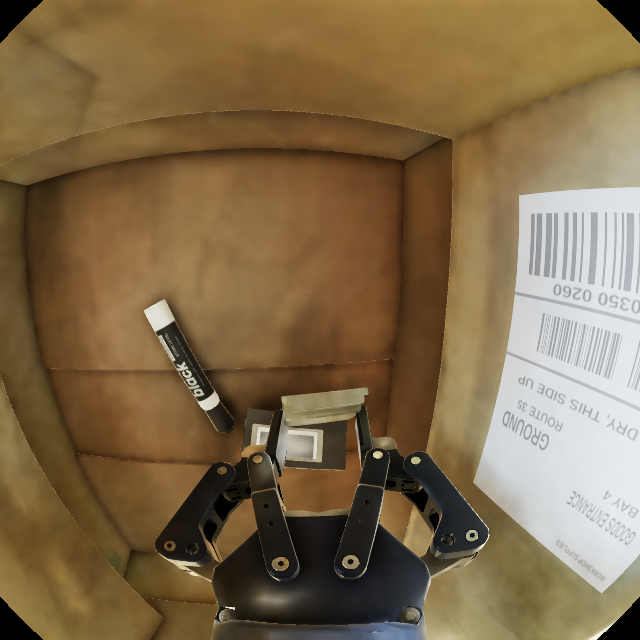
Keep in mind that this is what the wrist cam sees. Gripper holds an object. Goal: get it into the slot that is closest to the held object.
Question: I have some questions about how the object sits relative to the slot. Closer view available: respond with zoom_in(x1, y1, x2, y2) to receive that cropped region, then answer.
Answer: zoom_in(230, 310, 400, 480)
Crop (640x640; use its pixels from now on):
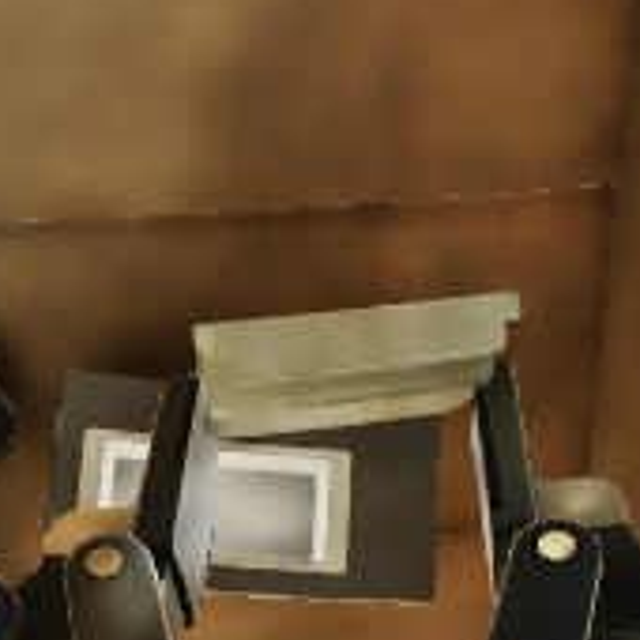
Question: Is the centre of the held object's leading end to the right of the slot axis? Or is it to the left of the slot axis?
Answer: Right
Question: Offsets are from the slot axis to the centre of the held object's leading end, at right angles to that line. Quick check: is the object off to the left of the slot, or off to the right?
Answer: It's off to the right.
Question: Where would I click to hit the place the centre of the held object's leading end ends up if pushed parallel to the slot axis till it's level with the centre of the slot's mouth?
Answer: [305, 408]
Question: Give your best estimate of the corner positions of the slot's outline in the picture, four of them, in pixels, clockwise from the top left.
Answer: [106, 439], [329, 459], [324, 562], [95, 542]
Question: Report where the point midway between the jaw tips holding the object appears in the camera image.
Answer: [340, 401]
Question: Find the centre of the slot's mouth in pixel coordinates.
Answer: [213, 502]
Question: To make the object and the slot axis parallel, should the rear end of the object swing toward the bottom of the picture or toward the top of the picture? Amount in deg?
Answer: 15° up
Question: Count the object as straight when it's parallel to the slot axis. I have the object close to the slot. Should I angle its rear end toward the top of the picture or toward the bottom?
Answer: Top
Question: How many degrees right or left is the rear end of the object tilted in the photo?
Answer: 3° right.
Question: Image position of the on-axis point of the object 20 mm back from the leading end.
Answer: [345, 374]
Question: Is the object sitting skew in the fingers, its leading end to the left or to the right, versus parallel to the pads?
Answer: Left
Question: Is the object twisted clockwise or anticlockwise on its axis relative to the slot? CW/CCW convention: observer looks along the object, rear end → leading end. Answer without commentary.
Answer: Anticlockwise
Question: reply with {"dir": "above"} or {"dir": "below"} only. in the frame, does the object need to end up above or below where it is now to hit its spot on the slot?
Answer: {"dir": "below"}
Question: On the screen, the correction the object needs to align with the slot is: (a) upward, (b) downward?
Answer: (b) downward
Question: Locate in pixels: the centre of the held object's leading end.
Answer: [324, 369]
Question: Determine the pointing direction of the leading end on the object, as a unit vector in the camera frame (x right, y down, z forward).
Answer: [-0.17, 0.26, 0.95]
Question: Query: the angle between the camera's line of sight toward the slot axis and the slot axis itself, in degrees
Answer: 6
